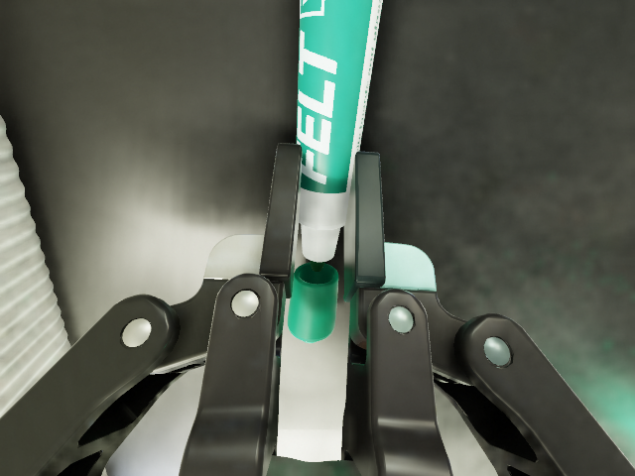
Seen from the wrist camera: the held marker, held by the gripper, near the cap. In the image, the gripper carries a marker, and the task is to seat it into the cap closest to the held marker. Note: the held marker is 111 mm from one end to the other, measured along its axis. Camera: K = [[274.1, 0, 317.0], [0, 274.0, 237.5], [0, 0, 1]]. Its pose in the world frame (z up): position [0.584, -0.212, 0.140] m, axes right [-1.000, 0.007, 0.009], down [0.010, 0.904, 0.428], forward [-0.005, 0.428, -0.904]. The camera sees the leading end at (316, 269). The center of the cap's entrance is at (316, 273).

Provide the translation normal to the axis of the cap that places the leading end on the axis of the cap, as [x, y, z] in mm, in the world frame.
[0.0, 0.0, 1.5]
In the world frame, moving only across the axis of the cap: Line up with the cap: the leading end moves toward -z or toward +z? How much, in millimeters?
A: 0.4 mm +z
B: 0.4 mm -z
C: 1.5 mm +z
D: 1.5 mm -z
C
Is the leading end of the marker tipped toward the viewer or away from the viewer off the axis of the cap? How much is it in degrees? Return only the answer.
Away, 5°
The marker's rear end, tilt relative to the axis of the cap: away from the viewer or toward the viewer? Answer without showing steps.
Toward
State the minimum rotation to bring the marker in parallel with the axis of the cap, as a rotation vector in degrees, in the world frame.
[5, 0, -1]
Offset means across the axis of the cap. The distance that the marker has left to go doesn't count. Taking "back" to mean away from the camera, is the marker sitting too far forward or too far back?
too far back
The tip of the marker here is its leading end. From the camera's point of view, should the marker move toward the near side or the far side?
Toward the near side.
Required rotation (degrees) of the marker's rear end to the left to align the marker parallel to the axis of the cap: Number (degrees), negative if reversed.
0
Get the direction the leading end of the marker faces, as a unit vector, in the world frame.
[0.08, 0.99, -0.09]
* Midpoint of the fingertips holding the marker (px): (325, 168)
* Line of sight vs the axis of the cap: 57°
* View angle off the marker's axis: 53°
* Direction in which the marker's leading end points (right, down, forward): [-0.07, 0.86, 0.50]
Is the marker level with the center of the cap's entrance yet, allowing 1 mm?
Yes
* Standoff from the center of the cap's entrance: 0.5 mm
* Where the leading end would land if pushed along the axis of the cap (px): (316, 270)
